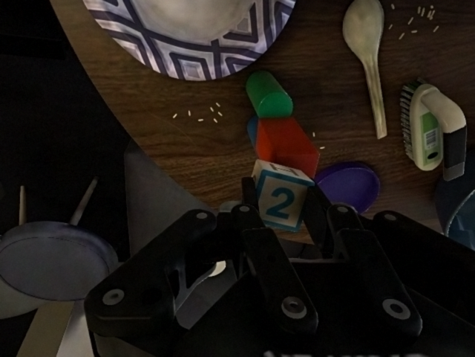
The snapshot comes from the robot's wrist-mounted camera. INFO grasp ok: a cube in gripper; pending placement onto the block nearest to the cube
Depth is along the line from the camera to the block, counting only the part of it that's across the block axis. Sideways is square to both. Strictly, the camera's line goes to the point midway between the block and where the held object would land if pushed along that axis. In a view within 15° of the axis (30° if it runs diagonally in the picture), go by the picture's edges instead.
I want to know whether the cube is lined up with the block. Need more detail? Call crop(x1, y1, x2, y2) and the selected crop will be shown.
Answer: crop(180, 100, 330, 250)
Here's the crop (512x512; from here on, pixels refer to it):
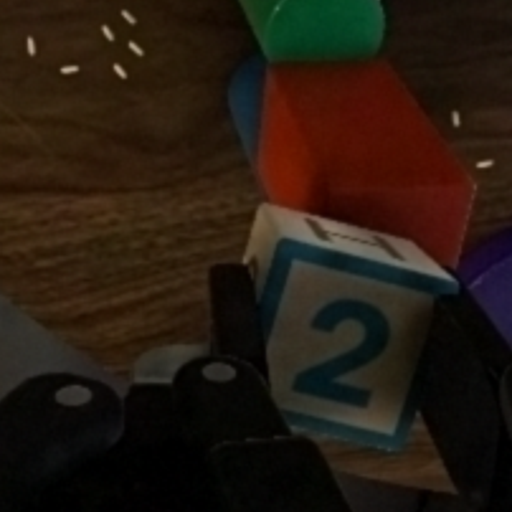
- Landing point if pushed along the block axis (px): [304, 271]
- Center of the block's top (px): [392, 251]
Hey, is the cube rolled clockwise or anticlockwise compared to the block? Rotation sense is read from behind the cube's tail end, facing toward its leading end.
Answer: Clockwise
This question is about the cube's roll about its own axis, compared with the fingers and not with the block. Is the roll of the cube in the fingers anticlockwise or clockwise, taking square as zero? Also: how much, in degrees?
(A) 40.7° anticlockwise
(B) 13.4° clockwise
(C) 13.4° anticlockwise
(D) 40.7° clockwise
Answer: B
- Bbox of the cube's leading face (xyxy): [215, 200, 414, 387]
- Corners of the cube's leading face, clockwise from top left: [259, 200], [414, 240], [365, 387], [215, 351]
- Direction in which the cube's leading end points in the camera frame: [-0.04, -0.25, 0.97]
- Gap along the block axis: 8.0 mm
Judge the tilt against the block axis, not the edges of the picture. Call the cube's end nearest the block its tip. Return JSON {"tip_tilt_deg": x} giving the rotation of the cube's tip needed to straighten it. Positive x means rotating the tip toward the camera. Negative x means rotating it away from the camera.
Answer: {"tip_tilt_deg": 21.8}
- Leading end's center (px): [313, 296]
